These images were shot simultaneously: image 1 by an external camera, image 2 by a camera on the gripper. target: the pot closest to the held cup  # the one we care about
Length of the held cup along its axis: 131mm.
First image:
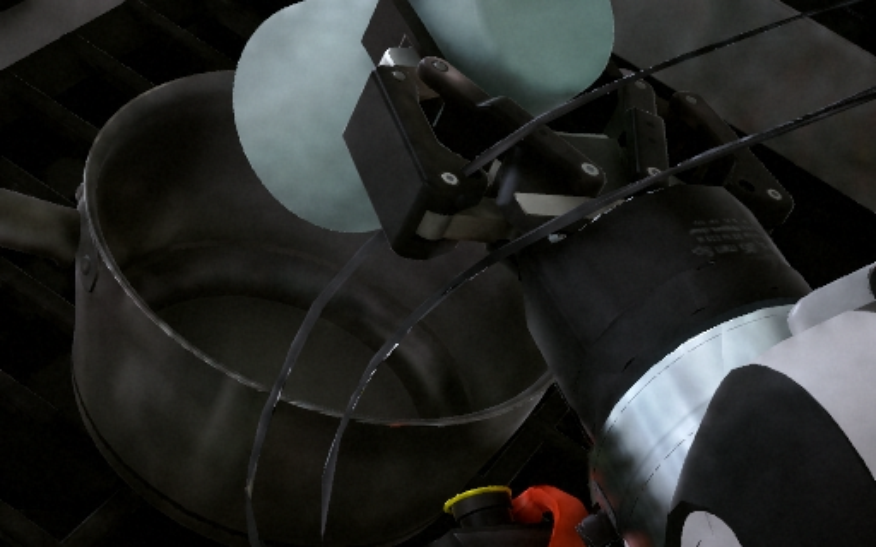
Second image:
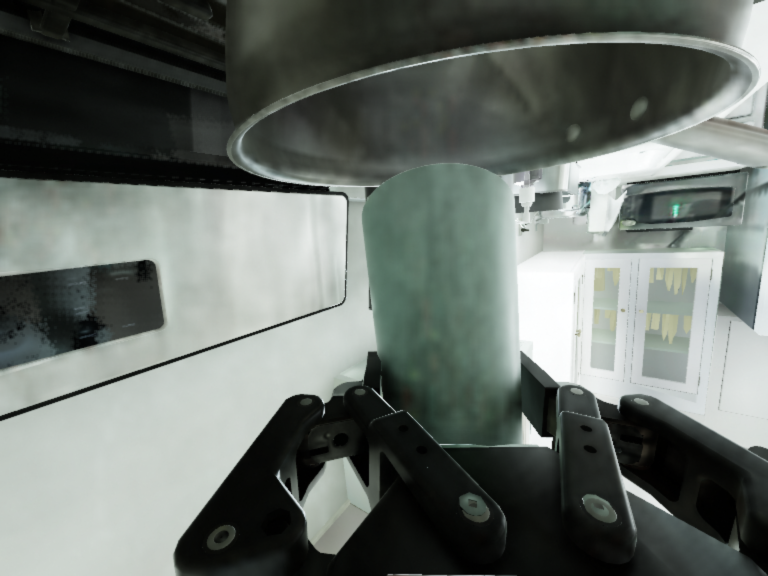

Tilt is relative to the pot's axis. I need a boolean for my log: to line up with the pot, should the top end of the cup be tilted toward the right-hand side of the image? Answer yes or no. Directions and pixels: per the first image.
no

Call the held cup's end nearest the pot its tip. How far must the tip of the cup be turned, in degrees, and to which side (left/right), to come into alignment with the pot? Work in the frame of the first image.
23 degrees, right

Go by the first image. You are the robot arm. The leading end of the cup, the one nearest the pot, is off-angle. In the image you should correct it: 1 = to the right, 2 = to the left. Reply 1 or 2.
1

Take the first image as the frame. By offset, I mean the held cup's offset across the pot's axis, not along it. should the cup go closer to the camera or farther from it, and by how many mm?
closer to the camera, 27 mm

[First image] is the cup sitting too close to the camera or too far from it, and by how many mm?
too far from the camera, 27 mm

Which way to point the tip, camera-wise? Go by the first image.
Toward the camera.

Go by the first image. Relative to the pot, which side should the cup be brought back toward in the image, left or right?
Right
